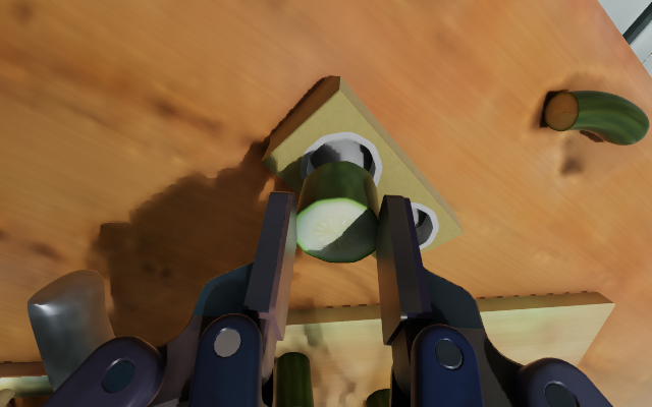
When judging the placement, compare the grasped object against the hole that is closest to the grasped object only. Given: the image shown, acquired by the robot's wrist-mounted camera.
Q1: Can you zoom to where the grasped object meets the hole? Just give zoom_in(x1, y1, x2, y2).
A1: zoom_in(290, 90, 470, 270)
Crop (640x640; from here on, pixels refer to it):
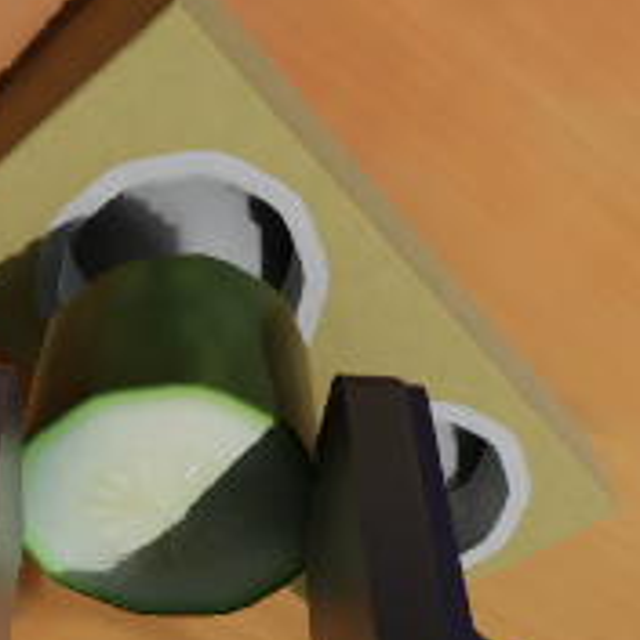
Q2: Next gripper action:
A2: Move the grasped object 2.7 mm away from the viewer. Then push it straight in.
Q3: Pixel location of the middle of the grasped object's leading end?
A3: [175, 373]
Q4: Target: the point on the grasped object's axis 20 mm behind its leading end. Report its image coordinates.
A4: [166, 492]
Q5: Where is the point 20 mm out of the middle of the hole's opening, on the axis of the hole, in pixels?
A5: [178, 378]
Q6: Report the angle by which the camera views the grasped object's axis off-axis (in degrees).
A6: 35.6 deg
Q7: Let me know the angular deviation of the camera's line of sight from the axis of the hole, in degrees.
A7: 31.8 deg
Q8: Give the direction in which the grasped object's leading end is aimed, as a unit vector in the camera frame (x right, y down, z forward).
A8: [0.08, -0.61, 0.79]
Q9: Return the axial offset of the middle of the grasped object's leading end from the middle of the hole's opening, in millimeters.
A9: 22.7 mm
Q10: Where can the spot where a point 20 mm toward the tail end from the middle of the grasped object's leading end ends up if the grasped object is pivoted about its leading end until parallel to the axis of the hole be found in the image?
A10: [170, 495]
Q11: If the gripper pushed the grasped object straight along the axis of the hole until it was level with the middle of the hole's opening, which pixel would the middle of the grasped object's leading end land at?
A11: [179, 270]
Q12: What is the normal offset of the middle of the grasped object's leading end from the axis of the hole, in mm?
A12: 2.7 mm
